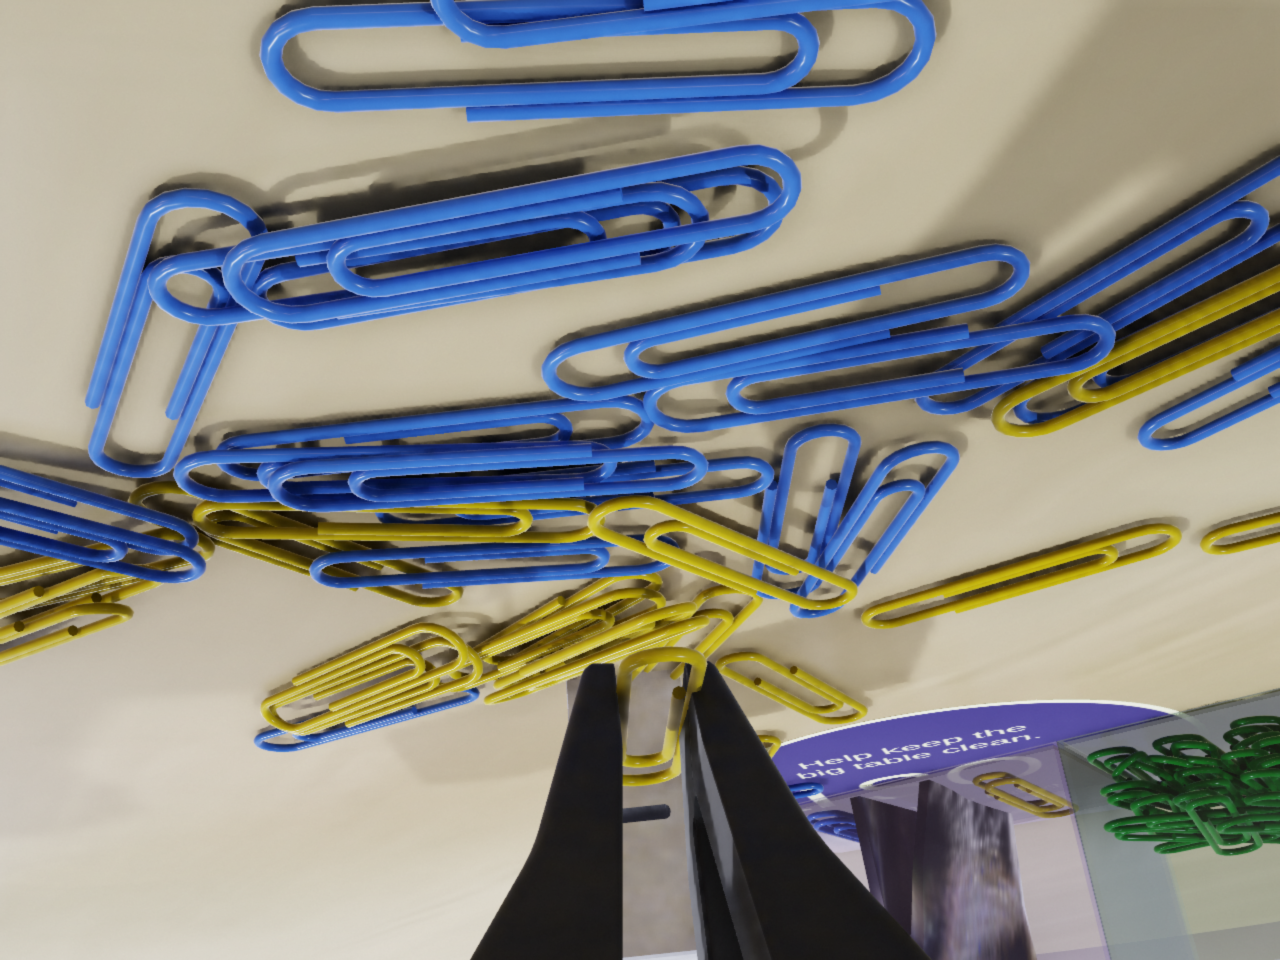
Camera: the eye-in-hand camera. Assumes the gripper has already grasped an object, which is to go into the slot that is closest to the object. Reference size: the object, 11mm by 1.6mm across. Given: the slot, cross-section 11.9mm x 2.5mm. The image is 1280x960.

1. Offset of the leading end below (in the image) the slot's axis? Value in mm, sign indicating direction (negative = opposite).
+5

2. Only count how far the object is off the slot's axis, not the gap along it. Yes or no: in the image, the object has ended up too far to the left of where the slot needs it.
No

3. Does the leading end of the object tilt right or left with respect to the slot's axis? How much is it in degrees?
Left, 5 deg

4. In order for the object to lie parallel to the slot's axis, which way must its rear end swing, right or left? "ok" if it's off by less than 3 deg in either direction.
Left

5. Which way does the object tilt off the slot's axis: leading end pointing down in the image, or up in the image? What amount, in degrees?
0 deg

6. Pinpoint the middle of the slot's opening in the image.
[635, 814]

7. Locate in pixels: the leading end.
[640, 781]

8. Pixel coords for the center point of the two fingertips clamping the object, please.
[647, 695]

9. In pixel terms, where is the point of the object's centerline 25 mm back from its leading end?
[647, 727]

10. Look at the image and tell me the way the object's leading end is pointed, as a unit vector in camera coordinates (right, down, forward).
[-0.03, 0.48, 0.88]

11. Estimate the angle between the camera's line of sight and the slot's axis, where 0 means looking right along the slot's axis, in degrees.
13 deg

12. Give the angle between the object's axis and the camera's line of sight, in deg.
15 deg

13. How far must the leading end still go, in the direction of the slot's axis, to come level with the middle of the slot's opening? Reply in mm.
Can't tell exactly when looking along the axis: about 30 to 52 mm. A side view would help.

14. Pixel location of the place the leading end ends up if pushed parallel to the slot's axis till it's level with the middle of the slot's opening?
[653, 842]

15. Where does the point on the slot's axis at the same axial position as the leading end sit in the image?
[619, 748]

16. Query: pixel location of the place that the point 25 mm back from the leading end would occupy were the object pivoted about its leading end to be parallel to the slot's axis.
[629, 727]
